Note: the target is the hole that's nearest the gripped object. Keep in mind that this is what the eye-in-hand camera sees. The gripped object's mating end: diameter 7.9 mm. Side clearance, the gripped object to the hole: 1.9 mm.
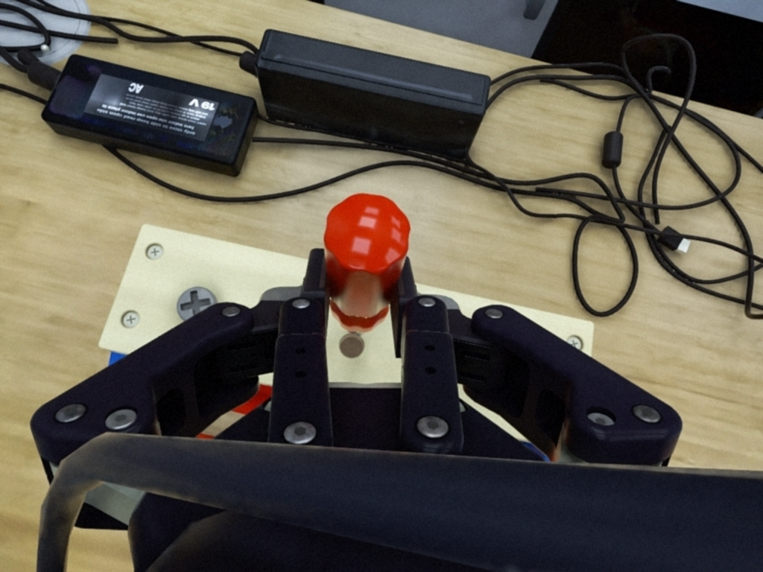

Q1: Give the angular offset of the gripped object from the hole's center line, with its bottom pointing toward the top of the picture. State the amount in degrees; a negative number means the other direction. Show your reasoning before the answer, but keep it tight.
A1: Bottom at (356, 331)
50 mm back along its center line: (359, 305)
If it were straight, that would be at (359, 307)
The difference has a component of 2.1 px toward the top of the picture
At about 2.28 px/mm, that's 2.1 / 2.28 = 0.9 mm
Its tail end leans asin(0.9 / 50) = 1° that way, so its bottom points toward the bottom of the picture
So: -1
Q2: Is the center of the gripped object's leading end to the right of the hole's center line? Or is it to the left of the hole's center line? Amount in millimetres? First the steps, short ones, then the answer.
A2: Bottom at (356, 331), hole at (351, 345)
Gap along the axis ≈ 2.2 mm
Pushed straight in, it lands at (356, 331)
Its miss has a component of 4.8 px to the right
Scale that way ≈ 1.93 px/mm
Offset = 4.8 / 1.93 = 2.5 mm
So: Right, 2.5 mm
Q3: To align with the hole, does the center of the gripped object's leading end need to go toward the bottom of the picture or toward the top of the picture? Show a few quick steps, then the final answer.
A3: Bottom at (356, 331), hole at (351, 345)
Gap along the axis ≈ 2.2 mm
Pushed straight in, it lands at (356, 331)
Its miss has a component of 13.6 px toward the top of the picture
Scale that way ≈ 1.91 px/mm
Offset = 13.6 / 1.91 = 7.1 mm
So: Down
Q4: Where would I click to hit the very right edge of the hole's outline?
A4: (363, 345)
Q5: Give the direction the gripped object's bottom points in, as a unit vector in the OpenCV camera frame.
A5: [-0.07, 0.30, 0.95]
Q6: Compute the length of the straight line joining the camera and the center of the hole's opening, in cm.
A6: 27.5 cm
